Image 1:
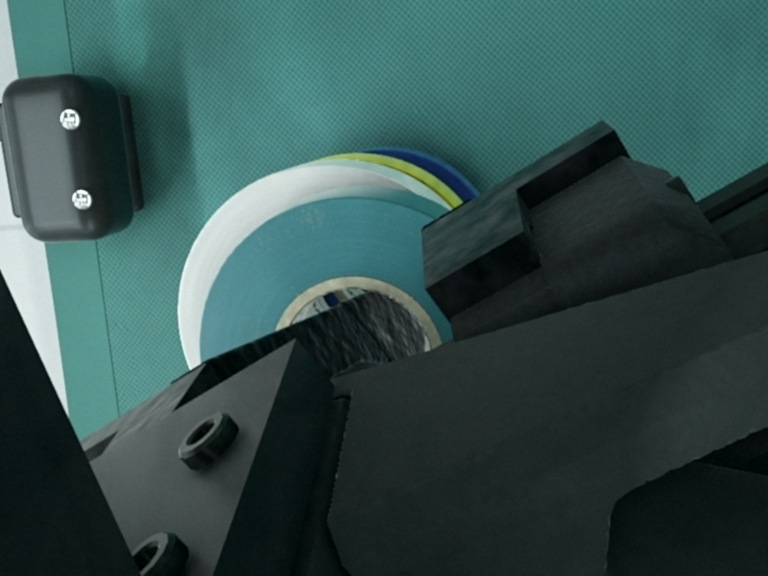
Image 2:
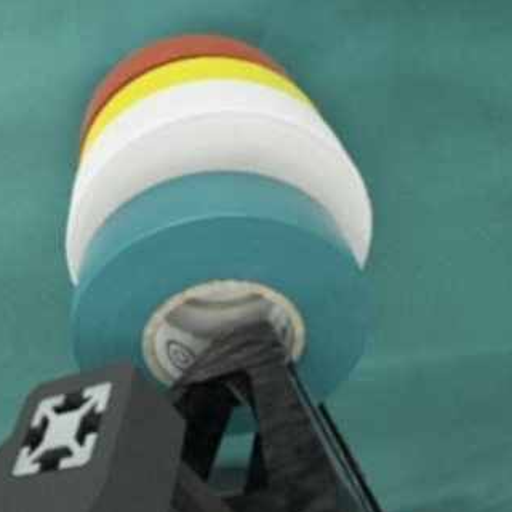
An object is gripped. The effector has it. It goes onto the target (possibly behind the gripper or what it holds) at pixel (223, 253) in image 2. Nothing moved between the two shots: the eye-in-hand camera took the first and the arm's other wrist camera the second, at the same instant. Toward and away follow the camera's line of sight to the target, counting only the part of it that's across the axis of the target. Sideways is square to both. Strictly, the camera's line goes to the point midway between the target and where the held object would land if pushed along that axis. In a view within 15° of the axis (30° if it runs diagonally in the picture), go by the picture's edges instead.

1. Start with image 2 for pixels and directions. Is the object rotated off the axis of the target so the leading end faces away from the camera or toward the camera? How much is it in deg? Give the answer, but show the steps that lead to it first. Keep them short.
If it were straight, the object would be seen about 40° from end-on
It's seen about 39° from end-on
Its tail end leans 40 - 39 = 1° toward the camera, so its leading end points away from the camera
Final answer: Away, 1°

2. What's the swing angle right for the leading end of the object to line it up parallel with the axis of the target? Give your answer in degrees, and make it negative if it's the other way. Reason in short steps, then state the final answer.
Leading end at (217, 293)
10 mm back along its center line: (220, 319)
If it were straight, that would be at (221, 319)
The difference has a component of 1.0 px left
At about 4.17 px/mm, that's 1.0 / 4.17 = 0.2 mm
Its tail end leans asin(0.2 / 10) = 1° that way, so its leading end points right
Final answer: -1

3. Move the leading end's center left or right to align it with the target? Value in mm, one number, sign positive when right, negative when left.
3.3

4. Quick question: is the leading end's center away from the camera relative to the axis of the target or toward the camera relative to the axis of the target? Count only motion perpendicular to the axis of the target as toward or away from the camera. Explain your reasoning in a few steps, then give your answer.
Image 2: leading end at (217, 293), target at (223, 253)
Image 1: leading end at (369, 334), target at (330, 325)
Let g be the gap along the axis, d the offset away from image 2's camera, and s the offset to the right in image 2
s ≈ -3.3 mm
In image 2 it looks 9.5 mm out along the axis: 0.6 g + 0.8 d + 0.01 s = 9.5
In image 1 it looks -3.5 mm out along the axis: 0.32 g - 0.7 d - 0.64 s = -3.5
Solving: g = 3.2 mm, d = 9.5 mm
Final answer: Away

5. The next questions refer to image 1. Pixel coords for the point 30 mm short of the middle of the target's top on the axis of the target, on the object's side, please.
(303, 364)

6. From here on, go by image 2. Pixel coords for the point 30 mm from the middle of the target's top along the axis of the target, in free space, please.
(240, 337)

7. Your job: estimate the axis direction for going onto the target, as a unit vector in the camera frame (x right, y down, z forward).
[-0.07, -0.59, 0.81]

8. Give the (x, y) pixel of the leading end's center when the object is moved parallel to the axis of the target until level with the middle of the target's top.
(215, 284)

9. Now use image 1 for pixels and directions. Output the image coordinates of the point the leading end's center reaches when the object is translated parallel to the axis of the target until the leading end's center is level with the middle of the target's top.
(371, 330)

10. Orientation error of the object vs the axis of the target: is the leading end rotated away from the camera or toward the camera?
Toward

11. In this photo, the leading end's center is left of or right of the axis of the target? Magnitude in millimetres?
Right, 9.2 mm

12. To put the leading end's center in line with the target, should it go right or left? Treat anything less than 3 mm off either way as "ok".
Left
